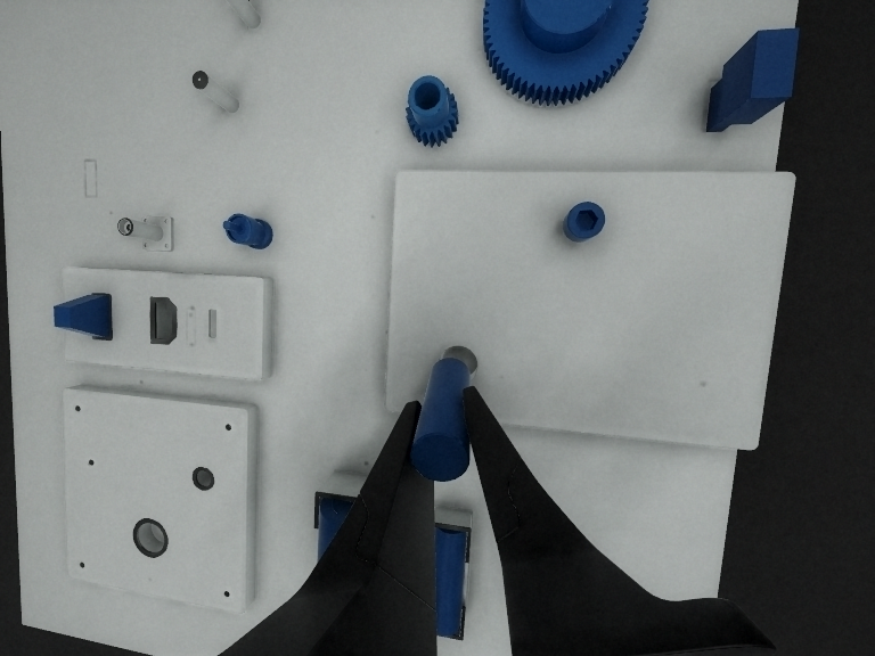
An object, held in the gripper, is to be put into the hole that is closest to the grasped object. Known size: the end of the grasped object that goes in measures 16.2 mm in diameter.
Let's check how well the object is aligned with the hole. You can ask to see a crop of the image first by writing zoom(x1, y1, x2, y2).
zoom(360, 310, 540, 490)
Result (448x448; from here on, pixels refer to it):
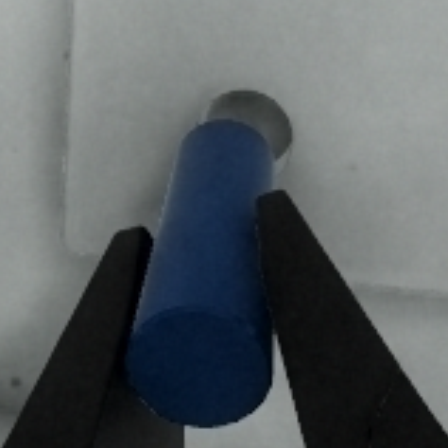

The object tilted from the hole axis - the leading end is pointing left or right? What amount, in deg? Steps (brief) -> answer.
Leading end at (225, 163)
30 mm back along its center line: (210, 265)
If it were straight, that would be at (199, 211)
The difference has a component of 10.0 px right
At about 7.66 px/mm, that's 10.0 / 7.66 = 1.3 mm
Its tail end leans asin(1.3 / 30) = 2° that way, so its leading end points left
So: Left, 2 degrees

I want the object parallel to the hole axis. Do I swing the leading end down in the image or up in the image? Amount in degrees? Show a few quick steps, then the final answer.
Leading end at (225, 163)
30 mm back along its center line: (210, 265)
If it were straight, that would be at (199, 211)
The difference has a component of 56.2 px down in the image
At about 7.58 px/mm, that's 56.2 / 7.58 = 7.4 mm
Its tail end leans asin(7.4 / 30) = 14° that way, so its leading end points up in the image
So: Down, 14 degrees

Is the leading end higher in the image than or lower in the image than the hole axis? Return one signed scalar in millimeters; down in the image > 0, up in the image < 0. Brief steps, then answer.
Leading end at (225, 163), hole at (243, 138)
Gap along the axis ≈ 8.2 mm
Pushed straight in, it lands at (230, 153)
Its miss has a component of 15.7 px down in the image
Scale that way ≈ 5.7 px/mm
Offset = 15.7 / 5.7 = 2.8 mm
So: 2.8

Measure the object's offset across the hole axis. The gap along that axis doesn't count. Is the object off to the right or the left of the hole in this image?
The left

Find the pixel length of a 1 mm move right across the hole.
5.8

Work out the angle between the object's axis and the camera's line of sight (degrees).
26 degrees

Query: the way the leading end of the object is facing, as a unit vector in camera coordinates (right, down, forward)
[0.10, -0.31, 0.94]

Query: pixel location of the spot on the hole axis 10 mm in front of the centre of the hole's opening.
(238, 149)

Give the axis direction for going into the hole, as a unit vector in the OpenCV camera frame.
[0.15, -0.07, 0.99]
